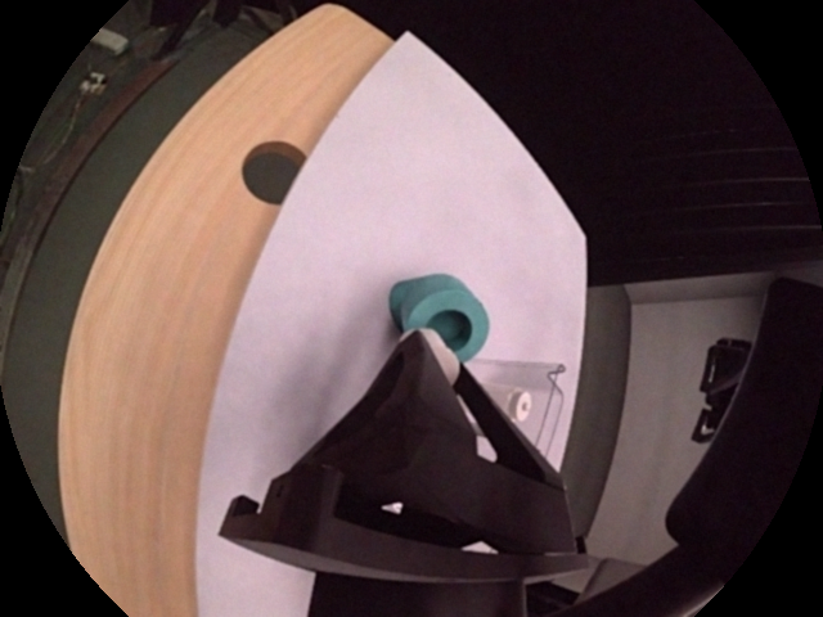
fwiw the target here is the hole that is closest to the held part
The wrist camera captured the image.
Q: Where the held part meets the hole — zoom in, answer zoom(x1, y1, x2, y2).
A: zoom(350, 250, 510, 410)
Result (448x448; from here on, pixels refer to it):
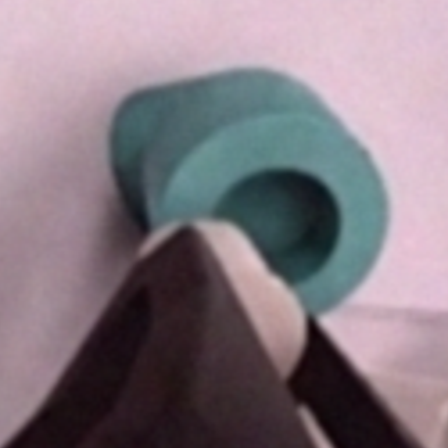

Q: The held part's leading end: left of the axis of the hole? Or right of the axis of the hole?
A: Left
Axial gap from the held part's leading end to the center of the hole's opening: 3.6 mm
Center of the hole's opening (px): (275, 231)

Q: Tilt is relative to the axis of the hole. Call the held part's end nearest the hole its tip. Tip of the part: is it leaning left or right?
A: Left.

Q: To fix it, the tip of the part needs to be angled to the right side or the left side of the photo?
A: It needs to be angled to the right side.
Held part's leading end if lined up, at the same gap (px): (279, 239)
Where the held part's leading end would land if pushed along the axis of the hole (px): (193, 267)

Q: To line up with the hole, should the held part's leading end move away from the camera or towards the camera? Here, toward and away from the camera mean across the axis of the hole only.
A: Towards

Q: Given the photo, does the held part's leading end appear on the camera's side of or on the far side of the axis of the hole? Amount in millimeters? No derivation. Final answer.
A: 1.6 mm to the far side
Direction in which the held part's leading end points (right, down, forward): [-0.16, -0.30, 0.94]
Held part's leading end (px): (195, 276)
